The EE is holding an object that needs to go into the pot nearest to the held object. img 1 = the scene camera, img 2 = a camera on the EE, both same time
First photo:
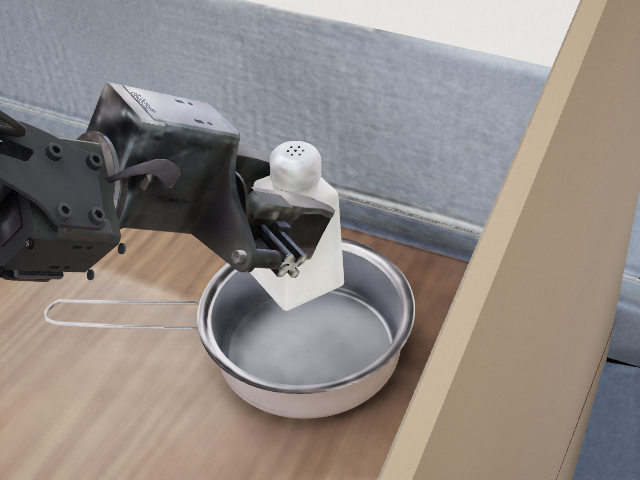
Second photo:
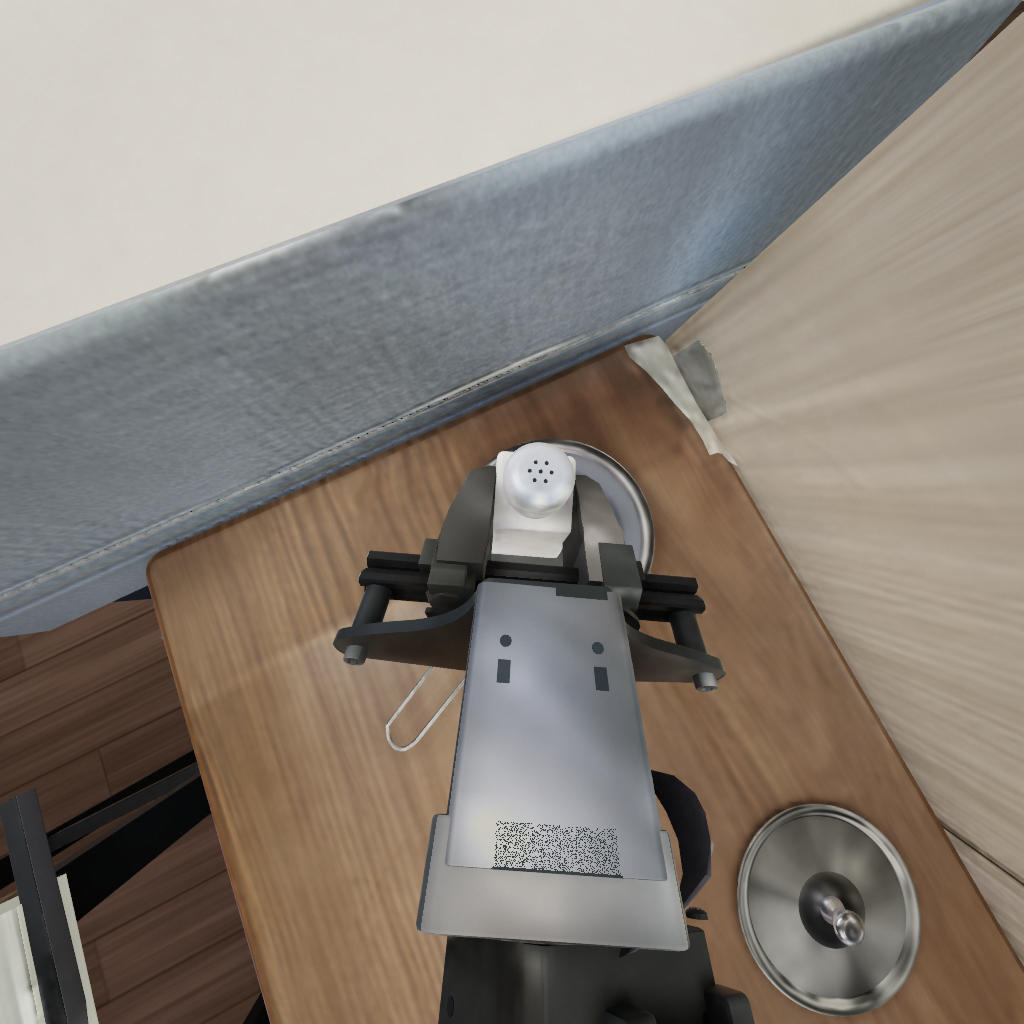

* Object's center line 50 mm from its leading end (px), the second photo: [533, 494]
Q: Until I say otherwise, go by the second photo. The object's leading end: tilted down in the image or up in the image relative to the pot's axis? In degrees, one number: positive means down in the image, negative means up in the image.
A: 4
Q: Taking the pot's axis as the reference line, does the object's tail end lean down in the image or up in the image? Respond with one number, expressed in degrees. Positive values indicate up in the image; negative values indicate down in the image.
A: 4
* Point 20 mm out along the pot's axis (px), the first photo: [302, 276]
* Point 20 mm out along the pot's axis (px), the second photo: [559, 530]
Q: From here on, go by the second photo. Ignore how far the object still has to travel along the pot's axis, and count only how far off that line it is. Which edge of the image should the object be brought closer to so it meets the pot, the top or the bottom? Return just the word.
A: bottom
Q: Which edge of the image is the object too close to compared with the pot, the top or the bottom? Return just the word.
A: top
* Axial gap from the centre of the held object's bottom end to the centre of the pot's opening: 3.7 mm
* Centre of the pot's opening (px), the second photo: [554, 534]
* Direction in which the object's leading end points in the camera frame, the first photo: [-0.01, 0.76, 0.65]
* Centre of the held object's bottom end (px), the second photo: [525, 521]
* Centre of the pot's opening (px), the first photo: [305, 306]
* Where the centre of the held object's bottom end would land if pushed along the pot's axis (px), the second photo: [524, 522]
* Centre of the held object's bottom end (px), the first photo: [296, 278]
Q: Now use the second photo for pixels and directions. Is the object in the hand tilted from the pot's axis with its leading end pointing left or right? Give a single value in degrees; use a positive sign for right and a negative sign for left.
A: -1
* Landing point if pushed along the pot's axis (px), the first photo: [296, 284]
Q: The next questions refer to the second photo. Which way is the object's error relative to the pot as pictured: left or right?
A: Left
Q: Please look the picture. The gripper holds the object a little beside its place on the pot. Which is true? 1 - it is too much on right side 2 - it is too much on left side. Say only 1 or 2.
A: 2
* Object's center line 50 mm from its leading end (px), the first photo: [295, 195]
